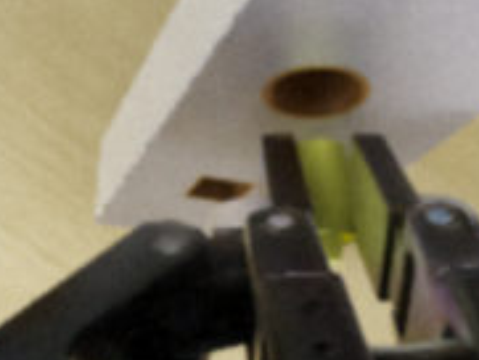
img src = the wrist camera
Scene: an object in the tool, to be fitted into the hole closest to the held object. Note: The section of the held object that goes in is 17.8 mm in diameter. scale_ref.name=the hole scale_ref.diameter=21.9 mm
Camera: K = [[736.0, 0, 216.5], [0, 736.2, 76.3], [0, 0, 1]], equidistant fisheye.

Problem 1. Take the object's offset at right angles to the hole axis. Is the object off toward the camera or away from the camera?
away from the camera

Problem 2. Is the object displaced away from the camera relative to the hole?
Yes

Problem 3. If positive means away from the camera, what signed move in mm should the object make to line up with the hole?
-15 mm

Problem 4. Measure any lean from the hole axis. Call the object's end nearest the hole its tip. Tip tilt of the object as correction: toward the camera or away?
As correction, the tip should be tilted 5° away from the camera.

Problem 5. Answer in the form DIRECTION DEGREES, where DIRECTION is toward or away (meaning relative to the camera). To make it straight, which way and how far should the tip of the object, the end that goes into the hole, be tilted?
away 5

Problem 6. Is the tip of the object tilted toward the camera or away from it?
toward
